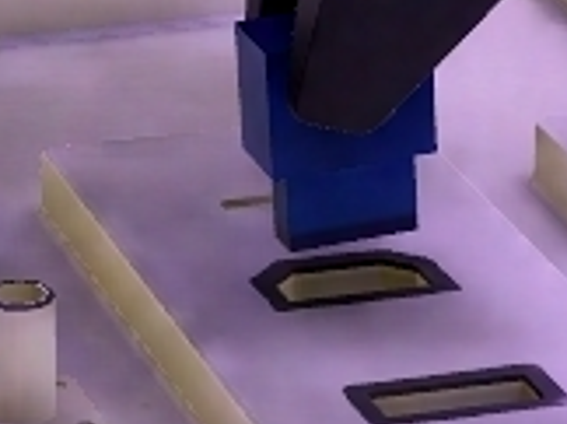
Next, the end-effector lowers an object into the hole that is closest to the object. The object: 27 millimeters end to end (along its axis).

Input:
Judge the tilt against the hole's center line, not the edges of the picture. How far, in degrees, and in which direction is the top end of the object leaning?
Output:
4° to the left
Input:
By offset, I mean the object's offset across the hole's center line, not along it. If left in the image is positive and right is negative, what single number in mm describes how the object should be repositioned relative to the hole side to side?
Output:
-0.7 mm
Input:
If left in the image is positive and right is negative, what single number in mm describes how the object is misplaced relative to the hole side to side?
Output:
+0.7 mm
